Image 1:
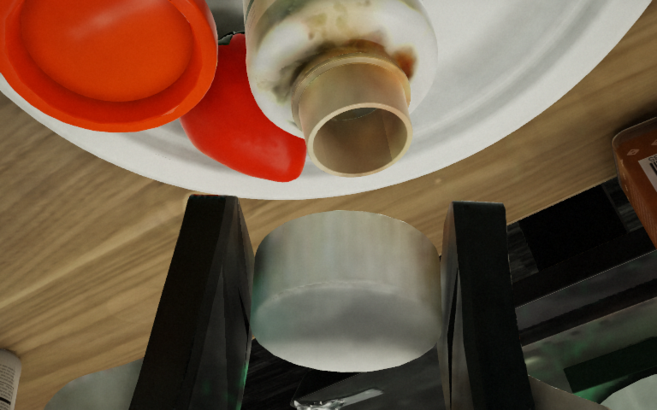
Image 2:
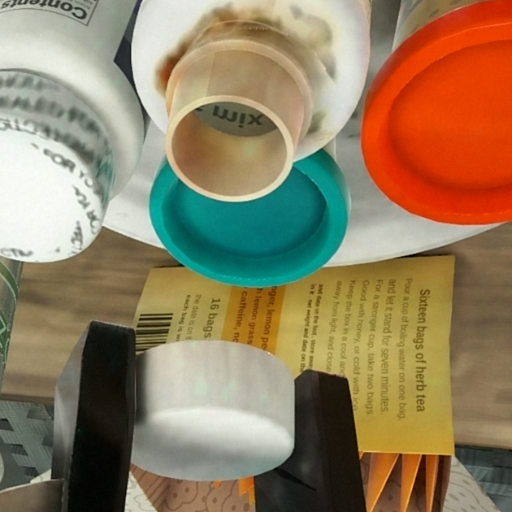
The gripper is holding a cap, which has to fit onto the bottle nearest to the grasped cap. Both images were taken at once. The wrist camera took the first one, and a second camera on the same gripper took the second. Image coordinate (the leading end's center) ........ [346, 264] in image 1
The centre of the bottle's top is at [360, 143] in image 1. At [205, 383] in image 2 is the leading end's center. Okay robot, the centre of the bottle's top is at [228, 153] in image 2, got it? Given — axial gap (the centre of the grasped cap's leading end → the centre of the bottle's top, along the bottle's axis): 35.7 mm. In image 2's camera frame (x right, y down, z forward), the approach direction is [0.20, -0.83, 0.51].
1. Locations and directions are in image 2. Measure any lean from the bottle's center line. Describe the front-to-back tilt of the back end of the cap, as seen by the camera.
Leaning away from the camera
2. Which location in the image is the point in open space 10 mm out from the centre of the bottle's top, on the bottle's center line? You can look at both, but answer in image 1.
[369, 180]
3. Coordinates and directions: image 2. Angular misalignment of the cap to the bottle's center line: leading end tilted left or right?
left
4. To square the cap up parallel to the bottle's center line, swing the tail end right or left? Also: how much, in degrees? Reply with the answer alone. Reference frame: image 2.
left, 10 deg
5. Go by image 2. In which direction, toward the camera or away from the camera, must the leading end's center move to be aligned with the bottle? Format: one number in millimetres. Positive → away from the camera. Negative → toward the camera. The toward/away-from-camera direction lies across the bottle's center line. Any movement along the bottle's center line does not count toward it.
-14
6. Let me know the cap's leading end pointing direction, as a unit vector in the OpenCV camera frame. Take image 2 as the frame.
[0.04, -0.89, 0.46]
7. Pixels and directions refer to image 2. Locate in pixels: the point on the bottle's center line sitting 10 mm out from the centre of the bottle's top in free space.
[218, 195]
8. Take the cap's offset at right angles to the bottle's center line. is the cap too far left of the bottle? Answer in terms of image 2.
no
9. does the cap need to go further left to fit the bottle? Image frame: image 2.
yes
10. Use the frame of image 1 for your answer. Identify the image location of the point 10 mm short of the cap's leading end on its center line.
[345, 325]
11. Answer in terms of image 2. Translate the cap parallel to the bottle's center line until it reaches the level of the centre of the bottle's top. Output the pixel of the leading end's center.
[239, 221]
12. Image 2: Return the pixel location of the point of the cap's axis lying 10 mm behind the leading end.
[204, 442]
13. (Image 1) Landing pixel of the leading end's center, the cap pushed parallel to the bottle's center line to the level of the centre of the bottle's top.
[315, 101]
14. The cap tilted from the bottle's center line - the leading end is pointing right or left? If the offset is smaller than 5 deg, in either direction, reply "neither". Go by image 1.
right
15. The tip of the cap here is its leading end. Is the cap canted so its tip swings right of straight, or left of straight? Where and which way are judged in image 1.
Right
